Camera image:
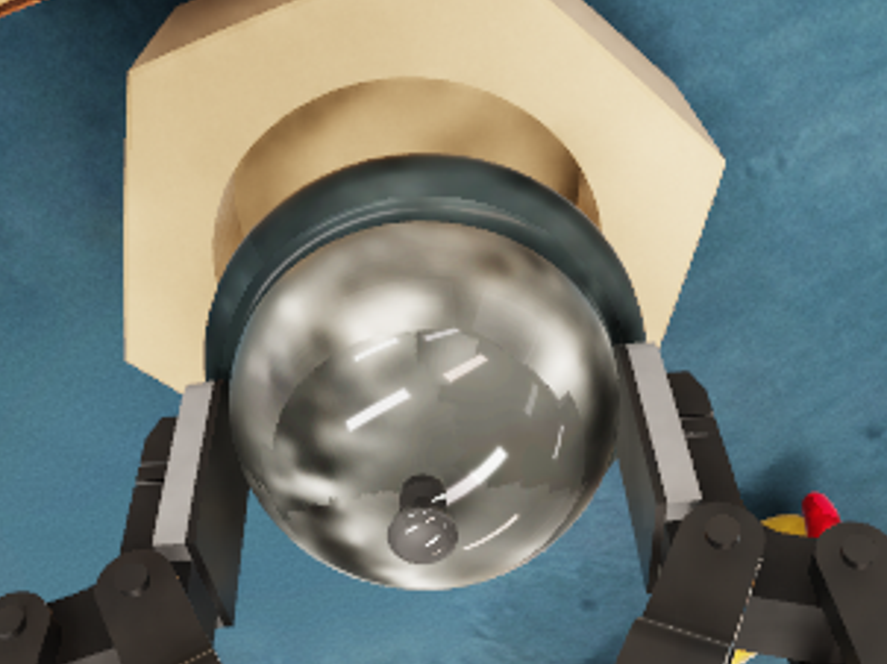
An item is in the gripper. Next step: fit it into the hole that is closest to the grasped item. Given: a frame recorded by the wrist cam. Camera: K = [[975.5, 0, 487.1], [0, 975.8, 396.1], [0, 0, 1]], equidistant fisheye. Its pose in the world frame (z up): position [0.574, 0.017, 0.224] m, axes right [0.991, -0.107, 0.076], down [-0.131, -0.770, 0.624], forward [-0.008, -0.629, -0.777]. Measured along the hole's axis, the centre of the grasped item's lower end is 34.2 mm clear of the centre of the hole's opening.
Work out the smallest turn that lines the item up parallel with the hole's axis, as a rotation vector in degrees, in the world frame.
[10, 0, 0]
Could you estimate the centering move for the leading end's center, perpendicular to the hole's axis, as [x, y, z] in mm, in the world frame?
[-2.5, 2.5, 0.0]
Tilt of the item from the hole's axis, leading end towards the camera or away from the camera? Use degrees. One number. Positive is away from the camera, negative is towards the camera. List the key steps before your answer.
If it were straight, the item would be seen about 37° from end-on
It's seen about 27° from end-on
Its back end leans 37 - 27 = 10° towards the camera, so its leading end points away from the camera
Final answer: 10
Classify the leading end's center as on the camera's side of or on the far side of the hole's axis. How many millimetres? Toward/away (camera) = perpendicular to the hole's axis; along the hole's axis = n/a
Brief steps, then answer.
Leading end at [425, 367], hole at [407, 262]
Gap along the axis ≈ 34.2 mm
Pushed straight in, it lands at [421, 271]
Its miss has a component of 8.9 px away from the camera
Scale that way ≈ 4.03 px/mm
Offset = 8.9 / 4.03 = 2.2 mm
Final answer: 2.2 mm to the far side
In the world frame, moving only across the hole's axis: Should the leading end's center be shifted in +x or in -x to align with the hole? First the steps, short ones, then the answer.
Move right ≈ -2.8 mm, along [0.99, -0.13, 0.00]
Move away from the camera ≈ -2.2 mm, along [-0.13, -0.99, 0.00]
x: -2.8 × 0.99 + -2.2 × -0.13 = -2.5 mm
Final answer: -x
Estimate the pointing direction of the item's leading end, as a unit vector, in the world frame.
[0.01, -0.18, -0.98]
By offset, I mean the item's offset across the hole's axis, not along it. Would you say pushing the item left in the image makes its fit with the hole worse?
No
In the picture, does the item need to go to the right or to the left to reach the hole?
It needs to go to the left.
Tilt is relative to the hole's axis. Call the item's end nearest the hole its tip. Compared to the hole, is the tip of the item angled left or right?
Right.
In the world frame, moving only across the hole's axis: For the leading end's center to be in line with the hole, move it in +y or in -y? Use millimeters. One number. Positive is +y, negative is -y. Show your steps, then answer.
Move right ≈ -2.8 mm, along [0.99, -0.13, 0.00]
Move away from the camera ≈ -2.2 mm, along [-0.13, -0.99, 0.00]
y: -2.8 × -0.13 + -2.2 × -0.99 = 2.5 mm
Final answer: 2.5
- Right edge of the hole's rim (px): [602, 258]
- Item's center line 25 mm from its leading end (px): [424, 437]
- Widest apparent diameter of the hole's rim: 390 px
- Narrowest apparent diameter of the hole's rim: 334 px
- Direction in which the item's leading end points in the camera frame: [-0.05, -0.48, 0.88]
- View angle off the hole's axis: 31 deg
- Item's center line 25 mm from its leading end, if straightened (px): [429, 459]
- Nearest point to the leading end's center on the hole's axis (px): [409, 358]
